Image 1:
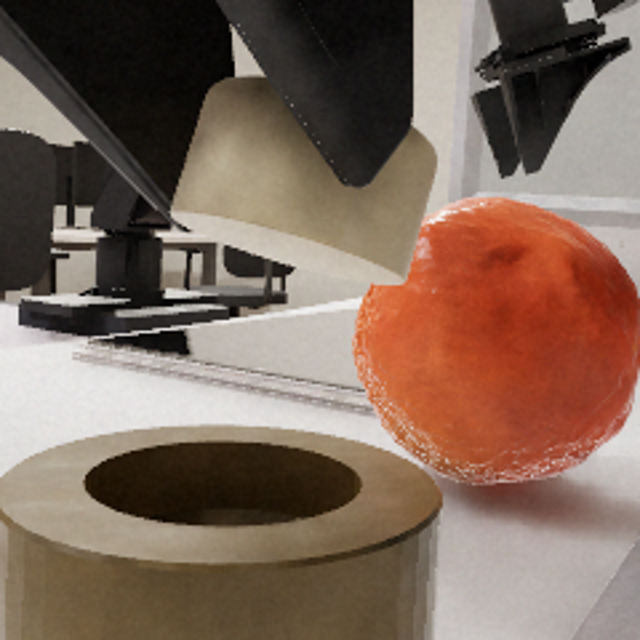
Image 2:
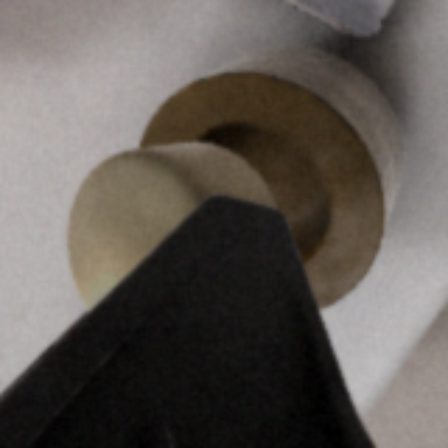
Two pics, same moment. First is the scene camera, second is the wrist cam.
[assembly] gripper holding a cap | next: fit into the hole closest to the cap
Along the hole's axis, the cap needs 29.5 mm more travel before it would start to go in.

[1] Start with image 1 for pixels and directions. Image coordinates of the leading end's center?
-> (288, 251)

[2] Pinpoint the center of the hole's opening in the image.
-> (226, 477)

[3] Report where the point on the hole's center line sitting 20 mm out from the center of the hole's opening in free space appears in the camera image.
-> (233, 322)

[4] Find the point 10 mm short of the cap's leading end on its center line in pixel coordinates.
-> (310, 175)

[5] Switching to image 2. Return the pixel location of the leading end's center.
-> (202, 232)

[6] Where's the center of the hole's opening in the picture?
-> (248, 201)

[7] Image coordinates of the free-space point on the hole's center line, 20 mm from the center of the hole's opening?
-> (212, 242)

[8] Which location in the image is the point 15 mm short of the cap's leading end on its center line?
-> (144, 252)

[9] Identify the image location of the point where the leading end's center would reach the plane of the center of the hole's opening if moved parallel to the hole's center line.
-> (258, 172)

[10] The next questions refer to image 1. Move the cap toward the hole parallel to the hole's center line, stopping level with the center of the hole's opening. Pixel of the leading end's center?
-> (276, 486)

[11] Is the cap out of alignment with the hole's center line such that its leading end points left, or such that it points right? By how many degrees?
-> left, 13.5°

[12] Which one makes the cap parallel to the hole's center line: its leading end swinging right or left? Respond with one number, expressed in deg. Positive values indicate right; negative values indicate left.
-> +13.5

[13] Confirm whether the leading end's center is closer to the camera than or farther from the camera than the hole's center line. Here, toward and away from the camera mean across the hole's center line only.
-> closer

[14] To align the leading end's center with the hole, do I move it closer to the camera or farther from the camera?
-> farther

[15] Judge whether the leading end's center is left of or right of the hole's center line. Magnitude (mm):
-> right, 6.3 mm

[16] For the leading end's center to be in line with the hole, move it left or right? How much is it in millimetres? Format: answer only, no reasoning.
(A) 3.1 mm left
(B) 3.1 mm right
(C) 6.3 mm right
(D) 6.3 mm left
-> D

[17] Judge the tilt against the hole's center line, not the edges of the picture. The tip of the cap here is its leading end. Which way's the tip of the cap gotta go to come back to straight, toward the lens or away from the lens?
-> Away

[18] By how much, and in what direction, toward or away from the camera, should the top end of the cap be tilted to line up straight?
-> 9.3° toward the camera

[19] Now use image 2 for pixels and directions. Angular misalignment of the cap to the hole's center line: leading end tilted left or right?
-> right

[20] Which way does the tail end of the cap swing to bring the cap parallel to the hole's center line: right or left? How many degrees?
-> right, 11.4°

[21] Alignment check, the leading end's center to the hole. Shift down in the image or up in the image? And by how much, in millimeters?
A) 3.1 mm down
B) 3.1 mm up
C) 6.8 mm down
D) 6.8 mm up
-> C
